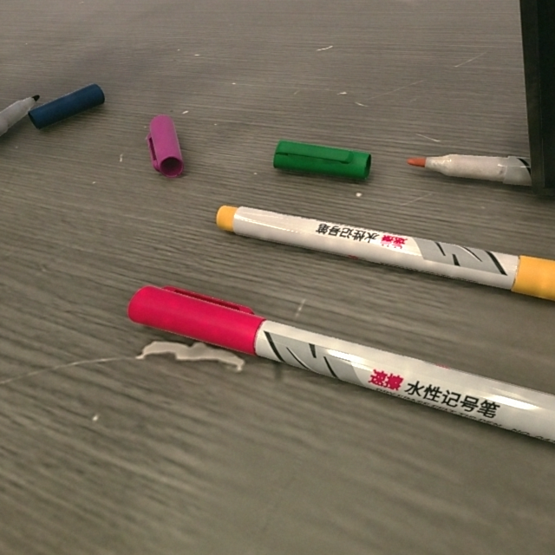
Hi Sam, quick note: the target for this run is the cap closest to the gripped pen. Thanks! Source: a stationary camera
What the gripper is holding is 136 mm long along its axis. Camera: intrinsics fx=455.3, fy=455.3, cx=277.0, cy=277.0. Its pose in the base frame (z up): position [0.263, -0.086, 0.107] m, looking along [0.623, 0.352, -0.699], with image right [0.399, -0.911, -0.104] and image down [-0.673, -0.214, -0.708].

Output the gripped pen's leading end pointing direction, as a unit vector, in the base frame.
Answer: [-0.06, 1.00, -0.01]
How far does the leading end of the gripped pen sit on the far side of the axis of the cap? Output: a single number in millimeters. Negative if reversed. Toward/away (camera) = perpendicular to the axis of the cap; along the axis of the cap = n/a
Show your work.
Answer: Leading end at (407,161), cap at (368,166)
Gap along the axis ≈ 13.9 mm
Pushed straight in, it lands at (372,156)
Its miss has a component of 3.1 px away from the camera
Scale that way ≈ 0.51 px/mm
Offset = 3.1 / 0.51 = 6.1 mm
So: 6.1
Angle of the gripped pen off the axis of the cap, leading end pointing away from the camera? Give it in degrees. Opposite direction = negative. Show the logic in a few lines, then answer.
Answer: If it were straight, the gripped pen would be seen about 82° from end-on
It's seen about 85° from end-on
Its back end leans 85 - 82 = 3° away from the camera, so its leading end points towards the camera
So: -3
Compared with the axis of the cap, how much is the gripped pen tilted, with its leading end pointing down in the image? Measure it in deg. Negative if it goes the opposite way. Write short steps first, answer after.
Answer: Leading end at (407,161)
30 mm back along its center line: (487,168)
If it were straight, that would be at (486,171)
The difference has a component of 3.7 px up in the image
At about 2.76 px/mm, that's 3.7 / 2.76 = 1.3 mm
Its back end leans asin(1.3 / 30) = 2° that way, so its leading end points down in the image
So: 2
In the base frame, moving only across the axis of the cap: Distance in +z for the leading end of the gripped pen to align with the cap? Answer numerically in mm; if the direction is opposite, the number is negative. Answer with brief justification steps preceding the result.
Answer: Move down in the image ≈ 4.1 mm, along [-0.53, 0.01, -0.85]
Move away from the camera ≈ -6.0 mm, along [0.85, 0.00, -0.53]
z: 4.1 × -0.85 + -6.0 × -0.53 = -0.3 mm
So: -0.3
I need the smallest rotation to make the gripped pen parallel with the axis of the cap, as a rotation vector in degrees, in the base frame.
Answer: [1, 0, -4]
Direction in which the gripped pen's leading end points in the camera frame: [-0.93, -0.17, 0.32]
